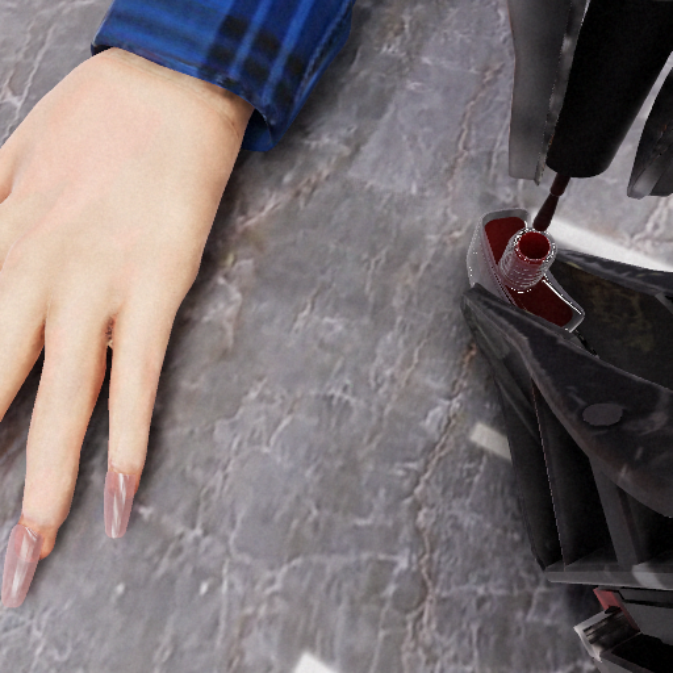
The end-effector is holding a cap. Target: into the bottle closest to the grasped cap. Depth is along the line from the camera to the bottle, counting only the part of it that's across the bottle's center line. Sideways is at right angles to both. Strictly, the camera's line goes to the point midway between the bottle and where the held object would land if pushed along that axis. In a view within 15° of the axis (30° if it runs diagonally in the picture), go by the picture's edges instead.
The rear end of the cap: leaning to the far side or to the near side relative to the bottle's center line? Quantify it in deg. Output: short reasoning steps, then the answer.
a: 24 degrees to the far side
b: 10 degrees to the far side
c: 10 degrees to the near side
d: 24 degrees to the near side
Leading end at (539, 227)
50 mm back along its center line: (625, 36)
If it were straight, that would be at (612, 75)
The difference has a component of 46.1 px to the far side
At about 5.04 px/mm, that's 46.1 / 5.04 = 9.1 mm
Its rear end leans asin(9.1 / 50) = 10° that way, so its leading end points to the near side
Answer: b
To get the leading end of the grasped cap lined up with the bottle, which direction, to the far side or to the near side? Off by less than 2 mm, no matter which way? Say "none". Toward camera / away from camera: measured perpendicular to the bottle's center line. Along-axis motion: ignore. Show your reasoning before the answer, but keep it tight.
Leading end at (539, 227), bottle at (534, 245)
Gap along the axis ≈ 1.0 mm
Pushed straight in, it lands at (538, 229)
Its miss has a component of 16.6 px to the far side
Scale that way ≈ 3.65 px/mm
Offset = 16.6 / 3.65 = 4.5 mm
Answer: Near side
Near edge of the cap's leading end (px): (536, 233)
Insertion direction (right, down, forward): [0.11, 0.30, 0.95]
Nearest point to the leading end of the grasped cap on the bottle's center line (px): (534, 243)
